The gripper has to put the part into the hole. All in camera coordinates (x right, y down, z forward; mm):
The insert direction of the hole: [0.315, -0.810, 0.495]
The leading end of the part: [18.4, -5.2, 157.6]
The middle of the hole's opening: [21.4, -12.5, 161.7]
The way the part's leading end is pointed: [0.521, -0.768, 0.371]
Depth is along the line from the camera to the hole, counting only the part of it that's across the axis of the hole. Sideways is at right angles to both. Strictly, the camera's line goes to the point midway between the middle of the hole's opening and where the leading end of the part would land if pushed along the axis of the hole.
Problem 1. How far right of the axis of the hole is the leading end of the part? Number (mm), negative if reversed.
0
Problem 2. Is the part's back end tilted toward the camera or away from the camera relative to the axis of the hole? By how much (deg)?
away, 6°
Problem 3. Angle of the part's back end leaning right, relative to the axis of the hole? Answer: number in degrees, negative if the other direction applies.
-13
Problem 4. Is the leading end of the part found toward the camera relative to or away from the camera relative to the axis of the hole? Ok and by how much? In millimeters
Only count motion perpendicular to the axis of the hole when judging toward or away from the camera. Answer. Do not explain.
0 mm
